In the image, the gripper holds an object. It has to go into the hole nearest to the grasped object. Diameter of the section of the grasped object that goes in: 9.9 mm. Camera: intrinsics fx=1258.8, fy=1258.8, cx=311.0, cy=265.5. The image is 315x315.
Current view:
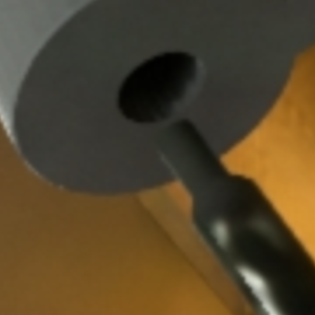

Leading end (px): (175, 136)
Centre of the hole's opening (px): (161, 88)
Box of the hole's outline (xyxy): [117, 51, 204, 123]
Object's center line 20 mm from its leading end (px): (252, 243)
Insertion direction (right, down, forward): [-0.45, -0.74, 0.49]
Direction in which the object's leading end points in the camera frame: [-0.54, -0.72, 0.43]

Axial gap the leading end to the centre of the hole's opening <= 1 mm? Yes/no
No
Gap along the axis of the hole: 8.2 mm
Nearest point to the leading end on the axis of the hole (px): (185, 129)
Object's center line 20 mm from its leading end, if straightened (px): (238, 246)

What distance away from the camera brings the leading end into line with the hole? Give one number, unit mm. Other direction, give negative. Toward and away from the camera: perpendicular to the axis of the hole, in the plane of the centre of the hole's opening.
-0.2

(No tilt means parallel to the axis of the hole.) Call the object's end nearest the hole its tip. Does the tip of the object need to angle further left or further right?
Further right

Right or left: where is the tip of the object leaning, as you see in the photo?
left

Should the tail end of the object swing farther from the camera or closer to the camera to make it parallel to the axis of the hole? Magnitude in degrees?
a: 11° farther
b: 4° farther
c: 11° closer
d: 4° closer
d

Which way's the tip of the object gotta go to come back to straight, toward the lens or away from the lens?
Away

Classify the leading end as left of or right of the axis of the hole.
Left

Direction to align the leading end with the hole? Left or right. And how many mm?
1.7 mm right
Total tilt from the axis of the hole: 6°
